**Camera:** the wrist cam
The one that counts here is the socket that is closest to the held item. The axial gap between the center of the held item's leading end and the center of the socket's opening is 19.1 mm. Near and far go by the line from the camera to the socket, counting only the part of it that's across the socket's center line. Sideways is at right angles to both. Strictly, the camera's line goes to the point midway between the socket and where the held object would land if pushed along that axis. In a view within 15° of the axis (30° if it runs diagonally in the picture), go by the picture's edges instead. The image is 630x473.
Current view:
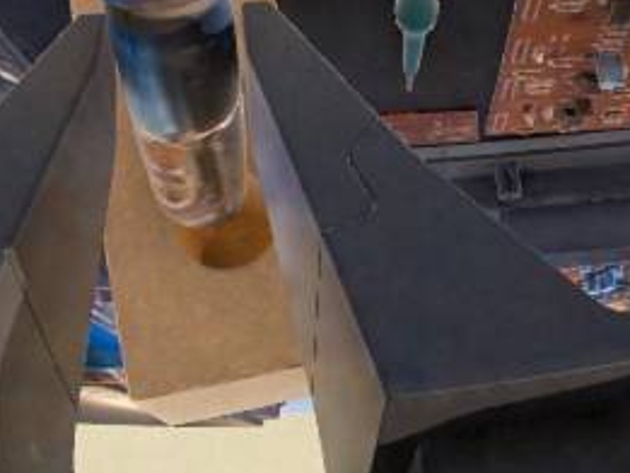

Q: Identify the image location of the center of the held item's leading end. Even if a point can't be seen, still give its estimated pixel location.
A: (201, 187)
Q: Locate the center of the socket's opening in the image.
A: (226, 218)
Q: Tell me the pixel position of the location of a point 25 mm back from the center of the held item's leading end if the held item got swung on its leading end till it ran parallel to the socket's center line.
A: (175, 135)
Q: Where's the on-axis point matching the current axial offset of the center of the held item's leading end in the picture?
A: (211, 186)
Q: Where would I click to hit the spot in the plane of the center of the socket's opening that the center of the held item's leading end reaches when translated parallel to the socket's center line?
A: (217, 219)
